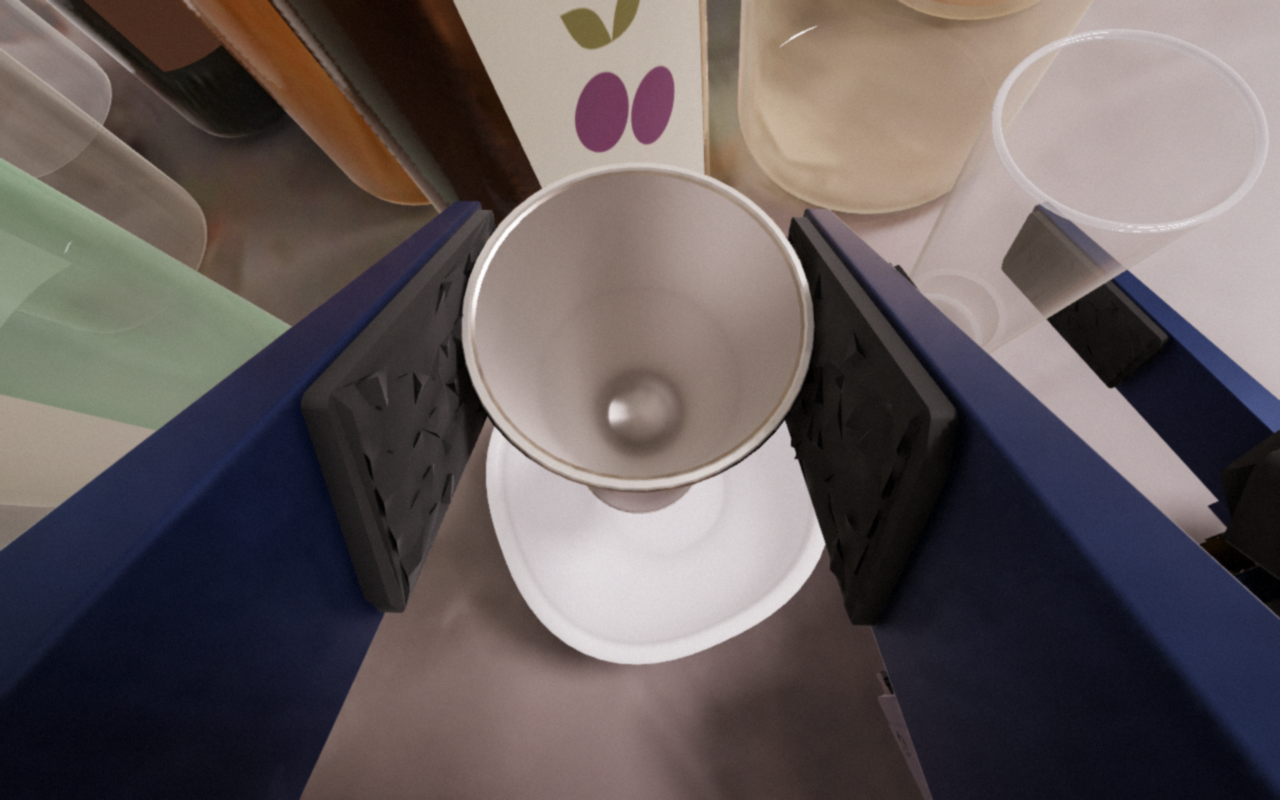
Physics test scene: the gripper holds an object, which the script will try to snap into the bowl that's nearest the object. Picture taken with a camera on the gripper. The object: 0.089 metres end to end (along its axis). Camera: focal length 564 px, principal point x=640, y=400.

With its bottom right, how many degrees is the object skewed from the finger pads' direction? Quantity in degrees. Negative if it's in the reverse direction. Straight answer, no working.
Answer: -1

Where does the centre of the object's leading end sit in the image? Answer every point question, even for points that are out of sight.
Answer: x=639, y=448

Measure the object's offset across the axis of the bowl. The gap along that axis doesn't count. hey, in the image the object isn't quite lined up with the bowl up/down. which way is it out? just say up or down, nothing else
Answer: up

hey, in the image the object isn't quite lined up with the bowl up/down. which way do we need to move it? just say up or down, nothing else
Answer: down

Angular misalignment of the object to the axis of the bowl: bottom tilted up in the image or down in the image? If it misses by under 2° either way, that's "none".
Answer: none

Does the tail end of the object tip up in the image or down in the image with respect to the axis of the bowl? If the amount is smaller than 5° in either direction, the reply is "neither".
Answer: neither

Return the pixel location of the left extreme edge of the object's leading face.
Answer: x=575, y=448

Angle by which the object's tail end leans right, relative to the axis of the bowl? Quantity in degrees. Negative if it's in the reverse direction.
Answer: +8

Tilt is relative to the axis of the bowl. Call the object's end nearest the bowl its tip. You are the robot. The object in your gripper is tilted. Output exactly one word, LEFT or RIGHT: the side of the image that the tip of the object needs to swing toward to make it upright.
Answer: RIGHT

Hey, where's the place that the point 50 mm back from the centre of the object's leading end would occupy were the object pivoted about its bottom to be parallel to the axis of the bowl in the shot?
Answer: x=603, y=396

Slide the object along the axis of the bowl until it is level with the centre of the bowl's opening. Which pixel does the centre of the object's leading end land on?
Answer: x=648, y=461

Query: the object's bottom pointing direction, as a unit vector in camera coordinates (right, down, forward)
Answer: [-0.01, 0.26, 0.97]

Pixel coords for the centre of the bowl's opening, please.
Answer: x=649, y=475
